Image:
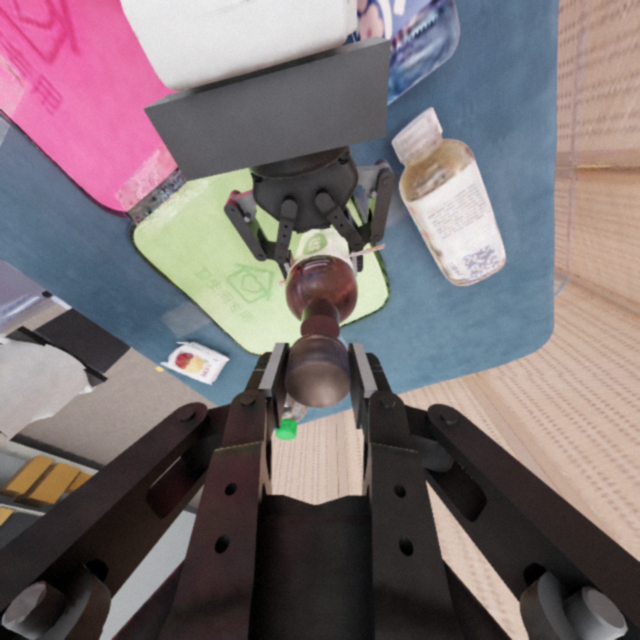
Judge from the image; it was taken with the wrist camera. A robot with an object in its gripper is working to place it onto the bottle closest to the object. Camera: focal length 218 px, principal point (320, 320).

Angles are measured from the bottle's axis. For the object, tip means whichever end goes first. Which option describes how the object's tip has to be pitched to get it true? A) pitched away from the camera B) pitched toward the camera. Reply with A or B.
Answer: B
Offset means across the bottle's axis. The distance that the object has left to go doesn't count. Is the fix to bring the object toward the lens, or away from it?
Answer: Away from the lens, 7.0 mm.
